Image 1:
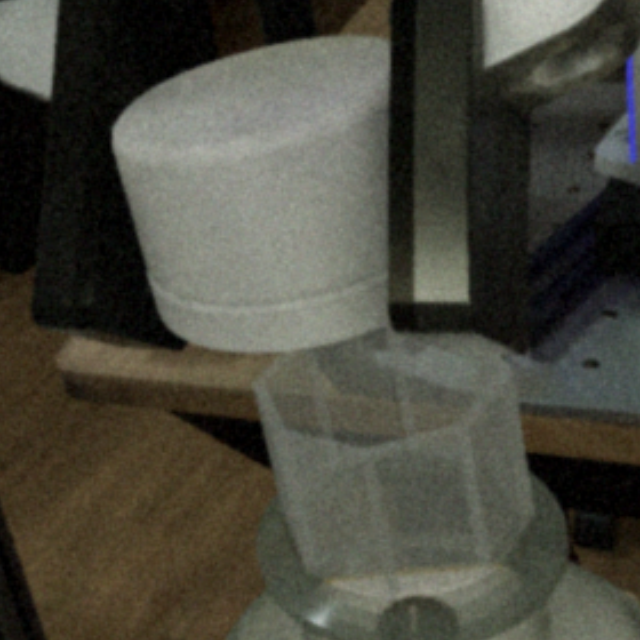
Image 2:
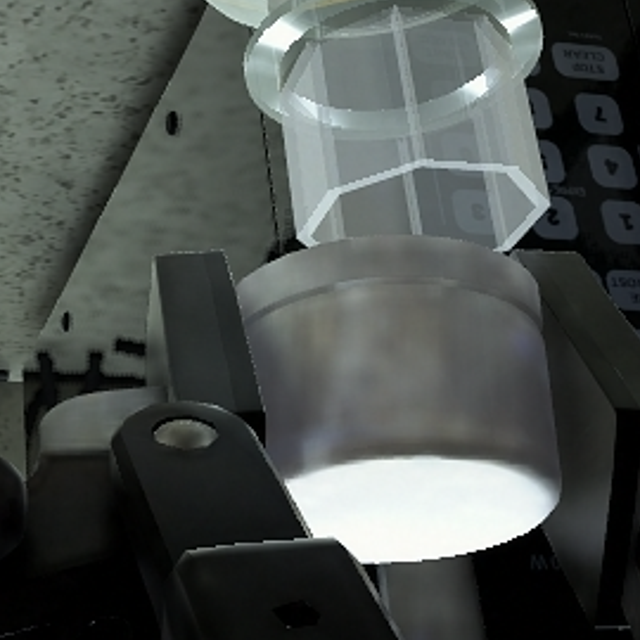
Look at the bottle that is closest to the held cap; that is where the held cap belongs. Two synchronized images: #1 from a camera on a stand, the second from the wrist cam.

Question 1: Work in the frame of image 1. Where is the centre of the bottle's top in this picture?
(377, 377)

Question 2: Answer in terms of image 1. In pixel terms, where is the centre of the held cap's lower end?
(306, 278)

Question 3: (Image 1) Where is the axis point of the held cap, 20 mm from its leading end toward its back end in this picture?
(259, 105)

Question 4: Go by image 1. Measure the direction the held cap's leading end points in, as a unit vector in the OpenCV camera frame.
[0.30, 0.88, 0.36]

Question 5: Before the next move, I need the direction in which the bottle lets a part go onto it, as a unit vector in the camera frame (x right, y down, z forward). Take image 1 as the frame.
[0.25, 0.89, 0.39]

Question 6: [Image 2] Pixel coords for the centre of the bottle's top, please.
(422, 222)

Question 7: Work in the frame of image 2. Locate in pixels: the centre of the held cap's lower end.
(378, 304)

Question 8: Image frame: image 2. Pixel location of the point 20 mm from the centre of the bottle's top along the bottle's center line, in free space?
(453, 399)

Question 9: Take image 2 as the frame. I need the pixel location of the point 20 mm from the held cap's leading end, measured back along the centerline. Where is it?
(396, 496)

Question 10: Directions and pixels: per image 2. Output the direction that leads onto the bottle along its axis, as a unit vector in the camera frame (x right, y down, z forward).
[-0.08, -0.86, 0.50]

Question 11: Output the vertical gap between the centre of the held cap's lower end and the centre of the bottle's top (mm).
10.3 mm

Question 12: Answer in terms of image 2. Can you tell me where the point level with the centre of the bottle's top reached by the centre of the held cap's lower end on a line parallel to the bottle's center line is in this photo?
(364, 214)

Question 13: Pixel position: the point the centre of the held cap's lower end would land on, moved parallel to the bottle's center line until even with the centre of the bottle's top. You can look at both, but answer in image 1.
(324, 360)

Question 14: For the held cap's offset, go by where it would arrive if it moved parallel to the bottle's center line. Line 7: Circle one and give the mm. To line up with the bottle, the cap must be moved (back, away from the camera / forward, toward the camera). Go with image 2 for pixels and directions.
Back, away from the camera, 3.8 mm

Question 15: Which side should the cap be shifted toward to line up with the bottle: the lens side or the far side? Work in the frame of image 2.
the far side

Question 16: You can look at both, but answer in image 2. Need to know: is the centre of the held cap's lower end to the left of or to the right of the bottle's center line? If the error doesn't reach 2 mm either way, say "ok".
left

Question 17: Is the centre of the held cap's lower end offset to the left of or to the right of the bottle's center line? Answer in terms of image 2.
left

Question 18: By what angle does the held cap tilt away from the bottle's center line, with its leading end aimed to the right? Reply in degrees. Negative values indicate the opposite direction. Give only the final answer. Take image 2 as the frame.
3

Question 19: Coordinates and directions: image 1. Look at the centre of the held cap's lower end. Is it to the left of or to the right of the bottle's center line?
left

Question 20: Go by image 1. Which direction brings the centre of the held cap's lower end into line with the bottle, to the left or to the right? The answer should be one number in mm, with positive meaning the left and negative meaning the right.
-5.1
